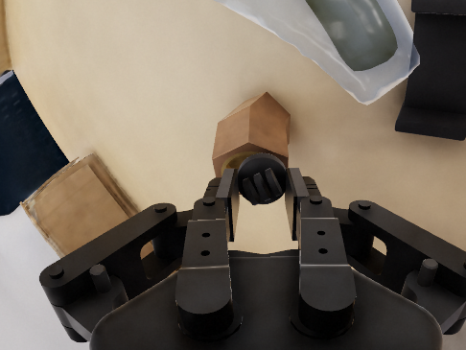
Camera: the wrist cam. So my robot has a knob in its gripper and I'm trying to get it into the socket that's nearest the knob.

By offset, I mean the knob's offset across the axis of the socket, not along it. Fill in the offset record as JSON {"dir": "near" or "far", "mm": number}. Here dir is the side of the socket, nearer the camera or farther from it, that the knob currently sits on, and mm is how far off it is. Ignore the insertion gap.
{"dir": "near", "mm": 8.0}
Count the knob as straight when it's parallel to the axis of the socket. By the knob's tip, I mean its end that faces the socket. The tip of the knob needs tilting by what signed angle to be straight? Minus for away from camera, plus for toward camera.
+24°
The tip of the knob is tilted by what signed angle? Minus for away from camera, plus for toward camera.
-24°
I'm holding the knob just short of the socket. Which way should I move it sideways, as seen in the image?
Left.
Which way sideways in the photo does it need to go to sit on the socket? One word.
left
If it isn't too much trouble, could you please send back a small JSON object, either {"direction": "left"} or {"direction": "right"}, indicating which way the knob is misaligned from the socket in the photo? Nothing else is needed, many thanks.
{"direction": "right"}
